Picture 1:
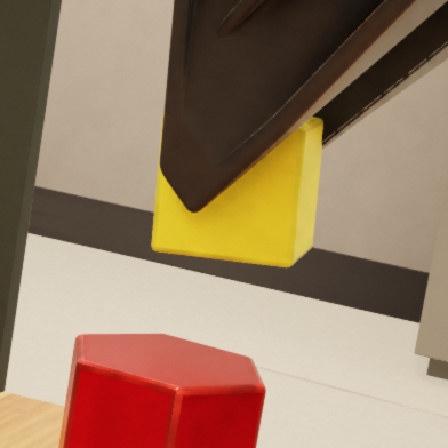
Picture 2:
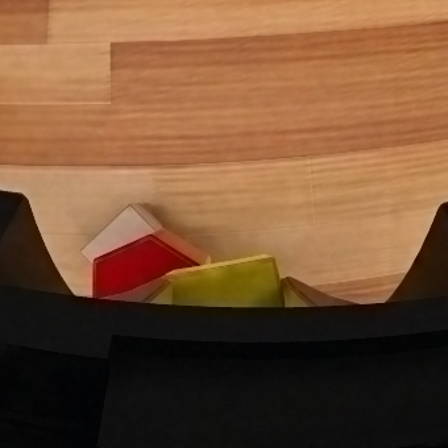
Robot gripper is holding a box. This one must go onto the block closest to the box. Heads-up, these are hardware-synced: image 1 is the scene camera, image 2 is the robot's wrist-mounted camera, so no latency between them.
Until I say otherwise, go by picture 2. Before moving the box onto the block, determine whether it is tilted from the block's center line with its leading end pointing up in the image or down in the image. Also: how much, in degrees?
Down, 5°

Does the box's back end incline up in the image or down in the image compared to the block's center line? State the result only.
Up

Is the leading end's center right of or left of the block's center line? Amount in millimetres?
Right, 26.2 mm

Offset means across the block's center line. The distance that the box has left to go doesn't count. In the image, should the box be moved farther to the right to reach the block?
No
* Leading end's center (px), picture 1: (233, 251)
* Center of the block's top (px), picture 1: (168, 358)
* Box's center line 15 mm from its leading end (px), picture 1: (240, 180)
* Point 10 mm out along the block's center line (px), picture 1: (176, 309)
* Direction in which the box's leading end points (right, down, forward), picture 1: [-0.09, 0.98, 0.15]
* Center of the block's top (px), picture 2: (147, 296)
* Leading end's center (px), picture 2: (229, 309)
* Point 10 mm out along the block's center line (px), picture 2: (143, 301)
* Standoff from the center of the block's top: 19.0 mm
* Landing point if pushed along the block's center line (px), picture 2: (229, 298)
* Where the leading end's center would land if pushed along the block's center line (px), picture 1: (218, 337)
